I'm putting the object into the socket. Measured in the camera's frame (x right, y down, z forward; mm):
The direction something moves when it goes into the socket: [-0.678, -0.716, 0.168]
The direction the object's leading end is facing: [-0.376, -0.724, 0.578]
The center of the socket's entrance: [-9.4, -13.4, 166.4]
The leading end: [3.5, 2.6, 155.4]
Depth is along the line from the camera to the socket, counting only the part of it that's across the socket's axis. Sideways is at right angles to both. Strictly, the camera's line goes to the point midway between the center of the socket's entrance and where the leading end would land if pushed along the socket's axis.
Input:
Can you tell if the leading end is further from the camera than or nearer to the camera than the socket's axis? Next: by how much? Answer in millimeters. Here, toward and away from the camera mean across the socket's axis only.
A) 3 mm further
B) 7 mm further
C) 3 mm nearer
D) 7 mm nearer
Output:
D
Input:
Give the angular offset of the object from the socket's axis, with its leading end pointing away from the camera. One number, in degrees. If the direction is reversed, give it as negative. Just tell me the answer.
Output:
+27
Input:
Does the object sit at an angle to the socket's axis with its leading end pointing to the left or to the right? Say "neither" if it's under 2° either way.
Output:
Right
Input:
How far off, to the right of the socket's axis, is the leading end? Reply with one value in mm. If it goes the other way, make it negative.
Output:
-2
